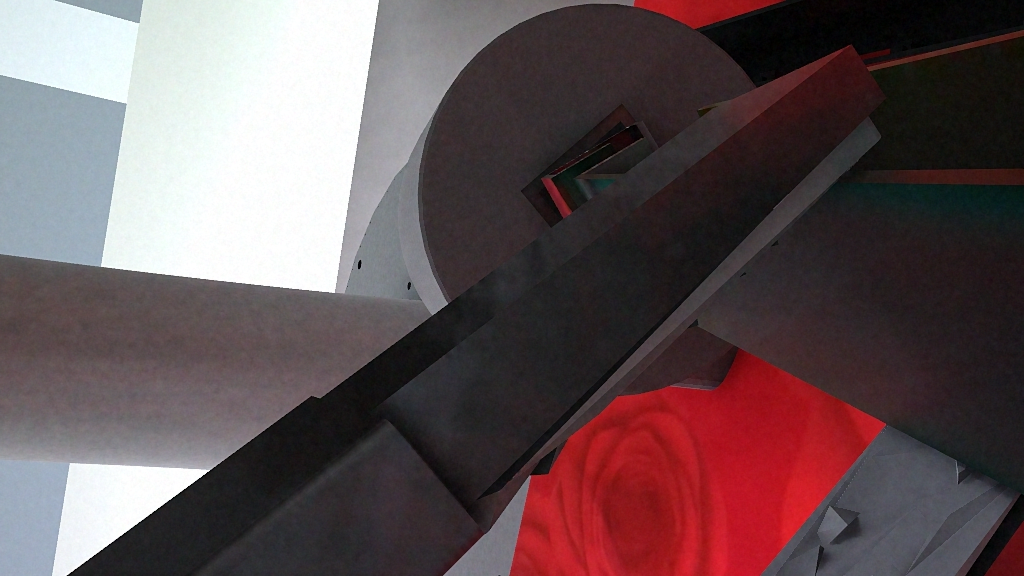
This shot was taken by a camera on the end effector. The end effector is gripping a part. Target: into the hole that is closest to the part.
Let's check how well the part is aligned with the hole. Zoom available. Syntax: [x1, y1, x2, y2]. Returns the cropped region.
[460, 30, 770, 340]
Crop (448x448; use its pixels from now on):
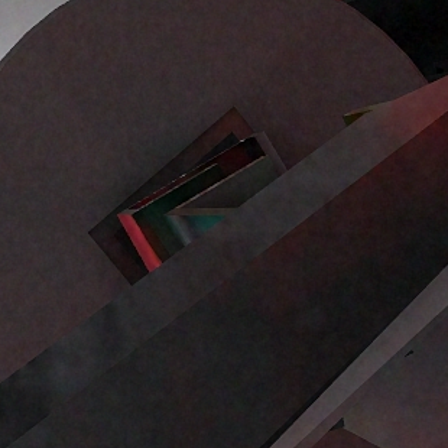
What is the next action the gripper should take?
Tilt the part's back end 5° up in the image and 7° farther from the camera, pivoting on its leading end. Roll it 10° counterclockwise, as seen from its back end. Move the part 2 mm farther from the camera. Then push it straight in.
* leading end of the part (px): (223, 243)
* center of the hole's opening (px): (224, 245)
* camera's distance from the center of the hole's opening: 19.2 cm
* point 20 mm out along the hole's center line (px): (271, 231)
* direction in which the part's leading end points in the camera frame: [-0.12, -0.13, 0.98]
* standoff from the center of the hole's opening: 4 mm
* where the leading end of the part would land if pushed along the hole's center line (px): (214, 246)
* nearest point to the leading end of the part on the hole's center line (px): (233, 242)
